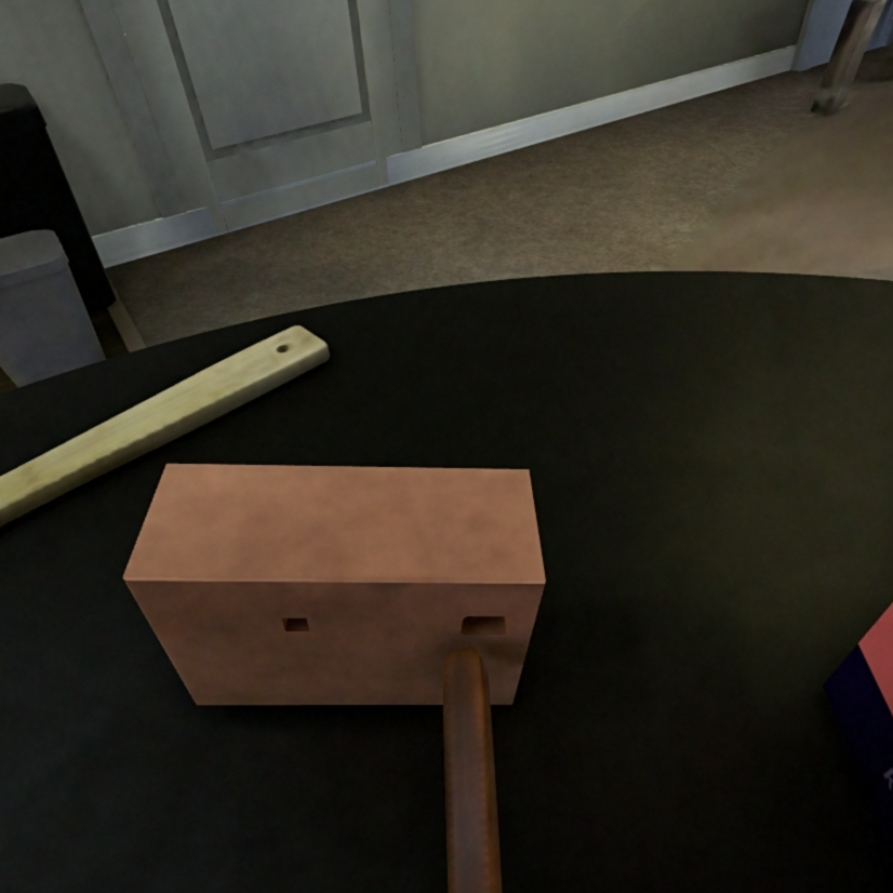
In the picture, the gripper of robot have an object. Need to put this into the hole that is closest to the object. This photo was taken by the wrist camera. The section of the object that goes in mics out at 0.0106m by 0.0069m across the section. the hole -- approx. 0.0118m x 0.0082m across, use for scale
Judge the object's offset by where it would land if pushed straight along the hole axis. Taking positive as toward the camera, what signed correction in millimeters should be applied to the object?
+6 mm
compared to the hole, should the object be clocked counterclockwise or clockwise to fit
clockwise
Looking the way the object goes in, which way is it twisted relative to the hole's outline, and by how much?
Counterclockwise, 23°
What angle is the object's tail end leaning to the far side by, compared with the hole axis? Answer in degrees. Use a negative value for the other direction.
5
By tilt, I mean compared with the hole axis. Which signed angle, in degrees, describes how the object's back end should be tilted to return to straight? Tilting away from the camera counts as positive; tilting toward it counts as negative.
-5°
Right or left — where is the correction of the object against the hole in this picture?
Right
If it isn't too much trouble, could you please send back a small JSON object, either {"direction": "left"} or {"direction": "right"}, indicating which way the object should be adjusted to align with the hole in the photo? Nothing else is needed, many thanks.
{"direction": "right"}
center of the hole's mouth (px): (485, 625)
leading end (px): (464, 652)
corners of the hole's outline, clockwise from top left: (462, 616), (512, 616), (508, 634), (460, 634)
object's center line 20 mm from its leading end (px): (468, 733)
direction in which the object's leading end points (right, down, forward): [-0.03, -0.82, 0.57]
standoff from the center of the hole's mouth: 4 mm
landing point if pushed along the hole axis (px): (463, 639)
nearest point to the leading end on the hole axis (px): (486, 639)
